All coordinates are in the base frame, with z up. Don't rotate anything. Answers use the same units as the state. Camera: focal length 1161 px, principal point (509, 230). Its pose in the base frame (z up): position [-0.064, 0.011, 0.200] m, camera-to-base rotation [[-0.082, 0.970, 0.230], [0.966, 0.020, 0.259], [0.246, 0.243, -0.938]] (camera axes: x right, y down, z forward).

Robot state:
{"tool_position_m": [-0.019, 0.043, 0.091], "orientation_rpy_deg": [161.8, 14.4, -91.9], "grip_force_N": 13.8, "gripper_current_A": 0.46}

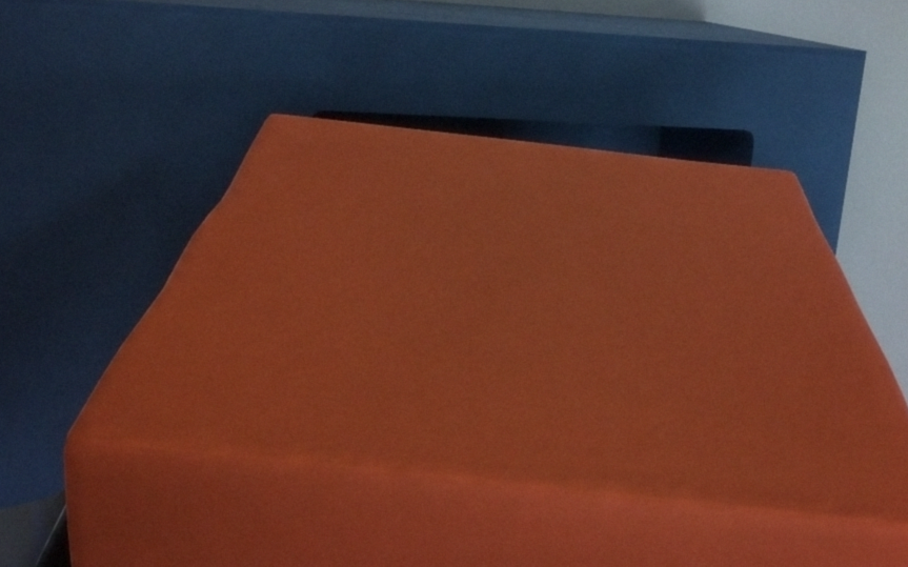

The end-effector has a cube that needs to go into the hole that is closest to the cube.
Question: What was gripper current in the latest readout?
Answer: 0.46 A
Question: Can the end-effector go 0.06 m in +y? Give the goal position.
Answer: [-0.019, 0.103, 0.091]
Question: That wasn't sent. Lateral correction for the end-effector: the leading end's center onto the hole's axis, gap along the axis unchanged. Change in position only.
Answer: [0.002, 0.007, 0.000]
